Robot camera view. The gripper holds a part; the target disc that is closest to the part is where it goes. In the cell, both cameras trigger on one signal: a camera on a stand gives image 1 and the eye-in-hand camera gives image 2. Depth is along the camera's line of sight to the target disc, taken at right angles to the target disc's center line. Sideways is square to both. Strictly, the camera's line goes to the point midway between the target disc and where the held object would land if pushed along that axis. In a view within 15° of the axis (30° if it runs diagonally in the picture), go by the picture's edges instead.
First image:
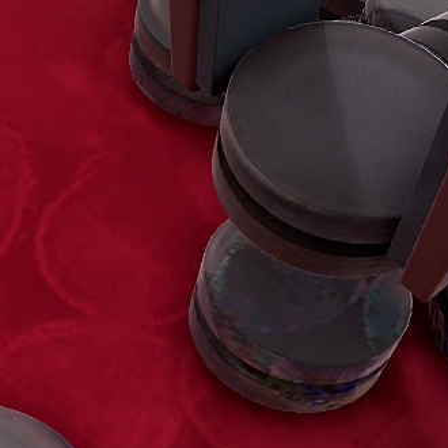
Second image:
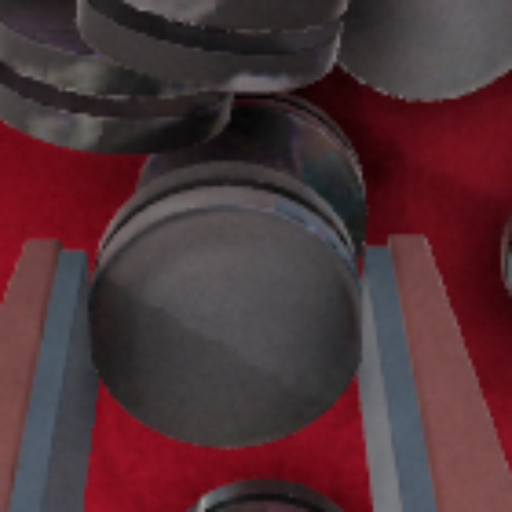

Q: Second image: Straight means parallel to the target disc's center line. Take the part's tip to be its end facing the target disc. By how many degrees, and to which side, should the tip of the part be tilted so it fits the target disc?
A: 4° to the right

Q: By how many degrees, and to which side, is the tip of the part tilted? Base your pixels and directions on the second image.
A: 4° to the left

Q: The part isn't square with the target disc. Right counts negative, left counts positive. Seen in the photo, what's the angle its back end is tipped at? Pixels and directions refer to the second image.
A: -4°

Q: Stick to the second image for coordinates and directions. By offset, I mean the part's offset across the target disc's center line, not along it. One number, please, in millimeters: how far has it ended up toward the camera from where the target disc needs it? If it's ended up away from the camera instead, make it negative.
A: -2 mm

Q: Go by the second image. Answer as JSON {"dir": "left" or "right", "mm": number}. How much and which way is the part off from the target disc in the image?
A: {"dir": "left", "mm": 2}

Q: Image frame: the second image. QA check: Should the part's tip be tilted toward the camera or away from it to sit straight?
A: The tip should be tilted 6° away from the camera.

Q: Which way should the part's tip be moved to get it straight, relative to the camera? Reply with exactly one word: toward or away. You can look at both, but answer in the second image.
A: away
